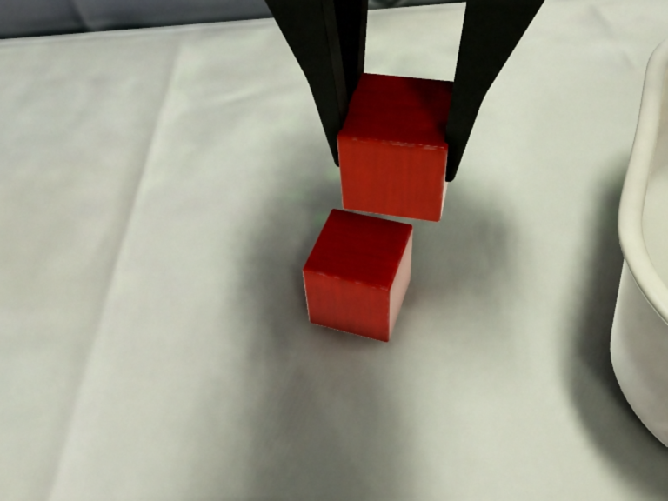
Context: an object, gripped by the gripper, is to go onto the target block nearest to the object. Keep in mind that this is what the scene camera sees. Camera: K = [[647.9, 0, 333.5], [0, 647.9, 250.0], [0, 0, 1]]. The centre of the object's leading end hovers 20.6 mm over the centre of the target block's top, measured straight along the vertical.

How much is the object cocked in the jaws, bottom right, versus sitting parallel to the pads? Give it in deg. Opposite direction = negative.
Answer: 0
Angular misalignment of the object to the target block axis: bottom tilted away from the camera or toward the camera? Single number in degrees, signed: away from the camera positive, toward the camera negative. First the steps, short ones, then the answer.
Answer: Bottom at [399, 182]
30 mm back along its center line: [400, 110]
If it were straight, that would be at [401, 107]
The difference has a component of 3.1 px toward the camera
At about 2.02 px/mm, that's 3.1 / 2.02 = 1.5 mm
Its tail end leans asin(1.5 / 30) = 3° that way, so its bottom points away from the camera
Answer: +3
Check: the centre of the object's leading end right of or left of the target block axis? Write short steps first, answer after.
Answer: Bottom at [399, 182], target block at [358, 245]
Gap along the axis ≈ 20.6 mm
Pushed straight on, it lands at [397, 225]
Its miss has a component of 39.0 px right
Scale that way ≈ 2.85 px/mm
Offset = 39.0 / 2.85 = 13.7 mm
Answer: Right
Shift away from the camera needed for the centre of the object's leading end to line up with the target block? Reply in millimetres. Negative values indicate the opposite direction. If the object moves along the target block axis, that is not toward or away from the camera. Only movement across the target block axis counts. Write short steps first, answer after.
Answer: Bottom at [399, 182], target block at [358, 245]
Gap along the axis ≈ 20.6 mm
Pushed straight on, it lands at [397, 225]
Its miss has a component of 19.9 px away from the camera
Scale that way ≈ 2.07 px/mm
Offset = 19.9 / 2.07 = 9.6 mm
Answer: -9.6
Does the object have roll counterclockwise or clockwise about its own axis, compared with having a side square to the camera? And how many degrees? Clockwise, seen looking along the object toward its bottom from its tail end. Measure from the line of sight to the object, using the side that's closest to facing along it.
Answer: Clockwise, 10°
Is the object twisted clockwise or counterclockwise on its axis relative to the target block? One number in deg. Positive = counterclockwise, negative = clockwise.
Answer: +5
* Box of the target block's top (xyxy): [300, 206, 414, 290]
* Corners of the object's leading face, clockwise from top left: [362, 145], [453, 155], [440, 224], [341, 210]
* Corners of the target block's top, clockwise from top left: [331, 206], [414, 223], [389, 290], [300, 269]
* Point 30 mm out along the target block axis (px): [356, 181]
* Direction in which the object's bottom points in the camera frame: [0.07, 0.63, 0.77]
